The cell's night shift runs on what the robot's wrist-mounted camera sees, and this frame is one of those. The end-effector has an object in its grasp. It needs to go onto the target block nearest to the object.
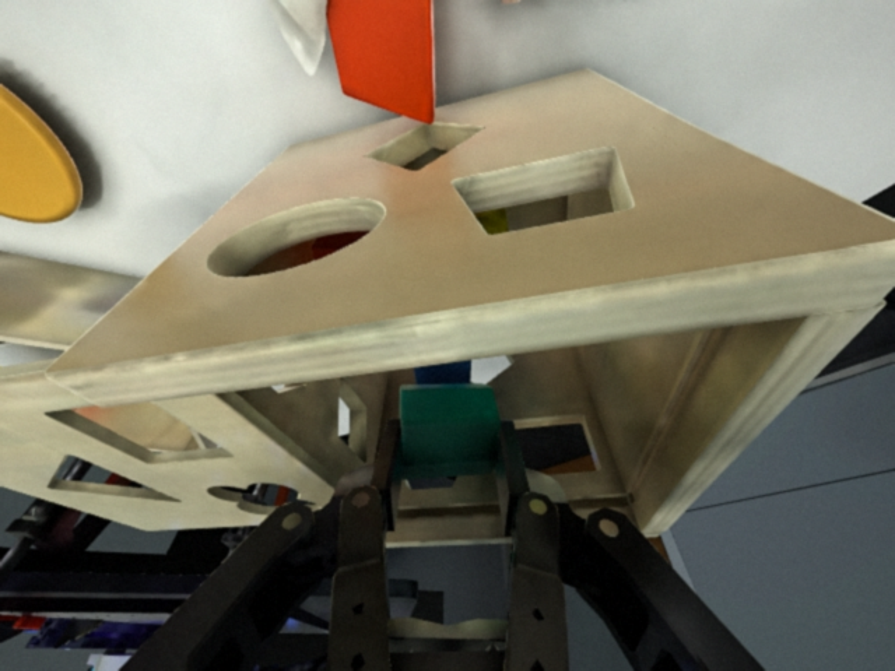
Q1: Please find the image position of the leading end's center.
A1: (440, 393)
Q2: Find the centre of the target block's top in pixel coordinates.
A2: (442, 374)
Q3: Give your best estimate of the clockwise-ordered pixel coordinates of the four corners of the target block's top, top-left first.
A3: (410, 356), (472, 355), (470, 390), (416, 391)
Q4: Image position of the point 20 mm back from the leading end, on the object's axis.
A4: (445, 430)
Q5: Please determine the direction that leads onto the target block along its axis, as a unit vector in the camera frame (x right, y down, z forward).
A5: [0.01, -0.72, 0.70]
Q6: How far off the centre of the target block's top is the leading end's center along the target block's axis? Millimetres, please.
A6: 11.2 mm
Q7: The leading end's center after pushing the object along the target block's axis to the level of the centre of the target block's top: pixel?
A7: (441, 374)
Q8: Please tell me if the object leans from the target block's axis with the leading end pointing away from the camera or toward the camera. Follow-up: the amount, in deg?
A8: 1° toward
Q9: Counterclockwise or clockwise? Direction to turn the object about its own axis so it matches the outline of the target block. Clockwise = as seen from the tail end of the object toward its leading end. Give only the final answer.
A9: counterclockwise
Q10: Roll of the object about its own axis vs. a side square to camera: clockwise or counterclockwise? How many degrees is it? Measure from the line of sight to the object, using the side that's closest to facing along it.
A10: 10° clockwise
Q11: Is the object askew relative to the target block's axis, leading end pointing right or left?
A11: left
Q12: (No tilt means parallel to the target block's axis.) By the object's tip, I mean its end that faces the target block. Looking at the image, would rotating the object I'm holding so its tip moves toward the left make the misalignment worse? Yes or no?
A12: Yes
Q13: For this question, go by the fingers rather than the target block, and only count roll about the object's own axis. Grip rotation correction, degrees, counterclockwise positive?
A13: +7°
